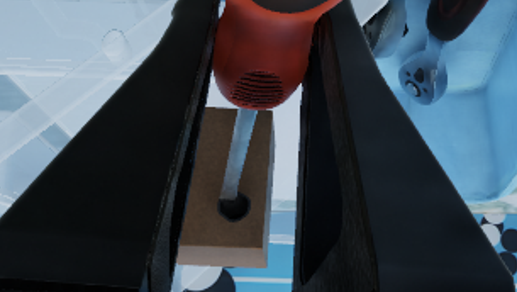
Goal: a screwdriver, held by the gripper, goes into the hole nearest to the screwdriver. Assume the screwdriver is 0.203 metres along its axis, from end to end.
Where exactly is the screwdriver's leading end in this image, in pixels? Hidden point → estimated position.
(226,201)
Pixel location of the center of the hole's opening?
(234,205)
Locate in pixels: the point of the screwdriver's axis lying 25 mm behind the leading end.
(231,178)
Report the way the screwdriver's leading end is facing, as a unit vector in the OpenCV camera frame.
[-0.19, 0.55, 0.81]
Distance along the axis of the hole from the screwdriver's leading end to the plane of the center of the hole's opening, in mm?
Unclear when looking along the axis: roughly 0 to 23 mm. A side view would help.
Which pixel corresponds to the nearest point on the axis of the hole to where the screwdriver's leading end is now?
(233,203)
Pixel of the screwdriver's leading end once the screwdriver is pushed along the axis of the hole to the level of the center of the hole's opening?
(227,203)
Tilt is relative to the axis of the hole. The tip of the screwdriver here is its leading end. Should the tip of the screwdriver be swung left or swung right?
It should be swung right.
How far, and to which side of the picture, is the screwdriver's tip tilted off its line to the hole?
8.4° to the left
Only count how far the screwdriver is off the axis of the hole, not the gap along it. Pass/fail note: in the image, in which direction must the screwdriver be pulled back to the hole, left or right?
Right
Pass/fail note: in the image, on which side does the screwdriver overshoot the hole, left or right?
Left
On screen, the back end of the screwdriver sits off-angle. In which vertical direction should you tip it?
Down
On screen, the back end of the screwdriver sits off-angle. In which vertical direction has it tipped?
Up
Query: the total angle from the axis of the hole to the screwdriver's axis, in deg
9.3
